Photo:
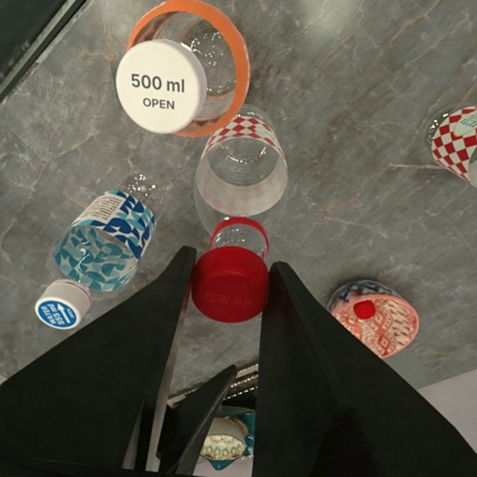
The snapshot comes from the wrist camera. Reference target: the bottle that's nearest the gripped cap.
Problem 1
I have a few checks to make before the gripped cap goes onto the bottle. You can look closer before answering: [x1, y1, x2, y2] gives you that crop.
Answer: [160, 170, 320, 330]
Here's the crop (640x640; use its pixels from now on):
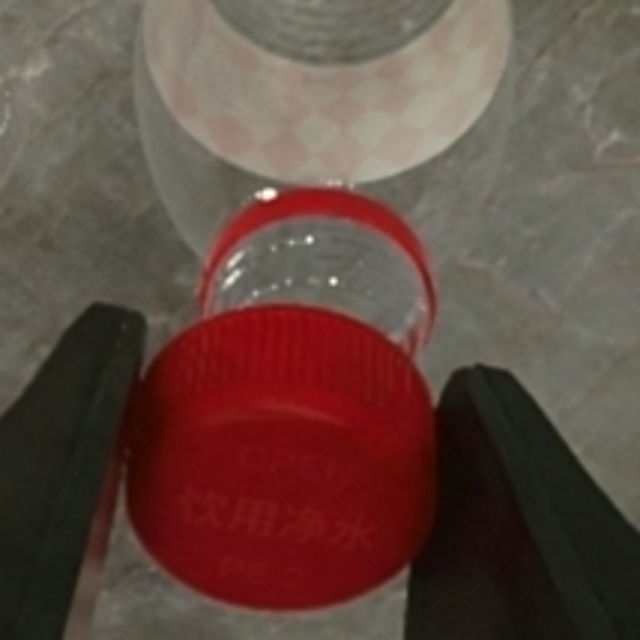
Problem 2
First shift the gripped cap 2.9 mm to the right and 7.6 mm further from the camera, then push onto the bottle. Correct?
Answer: No. Tilt the gripped cap's tail end 3° nearer to the camera, pivoting on its leading end. Then make that move, and guide it straight on.
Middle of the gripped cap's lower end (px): (284, 422)
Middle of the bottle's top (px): (315, 369)
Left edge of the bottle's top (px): (205, 363)
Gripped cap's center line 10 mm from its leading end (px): (280, 497)
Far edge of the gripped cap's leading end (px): (279, 526)
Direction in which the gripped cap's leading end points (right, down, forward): [0.02, -0.58, 0.82]
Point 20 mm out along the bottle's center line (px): (310, 489)
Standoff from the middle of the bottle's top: 19.2 mm
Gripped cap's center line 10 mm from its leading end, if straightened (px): (279, 492)
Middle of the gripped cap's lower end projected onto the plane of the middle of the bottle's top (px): (292, 311)
